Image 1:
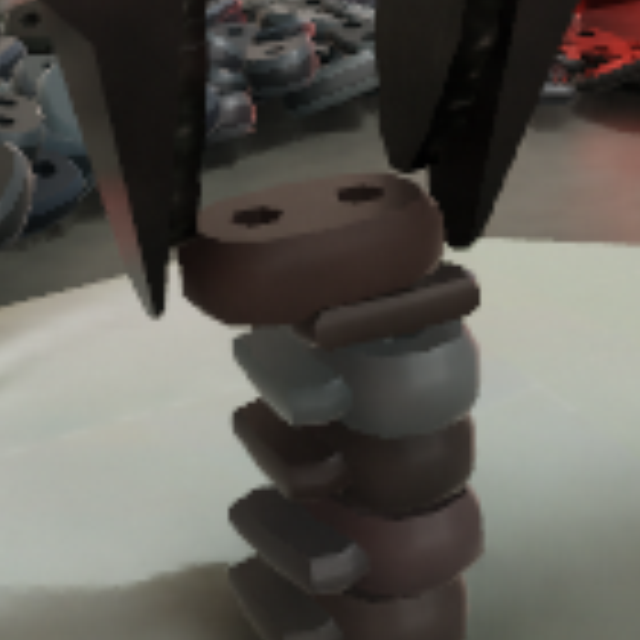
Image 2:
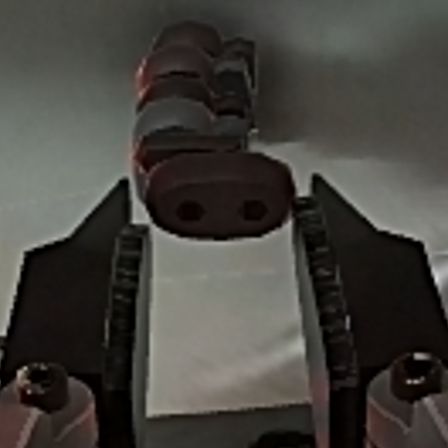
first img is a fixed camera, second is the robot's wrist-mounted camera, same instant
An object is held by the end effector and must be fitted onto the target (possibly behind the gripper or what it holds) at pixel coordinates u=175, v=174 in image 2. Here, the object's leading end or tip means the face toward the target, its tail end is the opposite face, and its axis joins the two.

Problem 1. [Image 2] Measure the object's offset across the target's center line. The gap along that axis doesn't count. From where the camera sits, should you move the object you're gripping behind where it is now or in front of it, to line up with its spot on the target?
Behind
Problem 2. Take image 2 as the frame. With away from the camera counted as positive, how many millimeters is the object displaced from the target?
-2.8 mm
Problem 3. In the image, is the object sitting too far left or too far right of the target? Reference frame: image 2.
Right
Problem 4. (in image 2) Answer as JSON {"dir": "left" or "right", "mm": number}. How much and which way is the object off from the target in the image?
{"dir": "right", "mm": 6.6}
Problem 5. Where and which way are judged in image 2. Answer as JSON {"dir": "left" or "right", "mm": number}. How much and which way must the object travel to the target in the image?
{"dir": "left", "mm": 6.6}
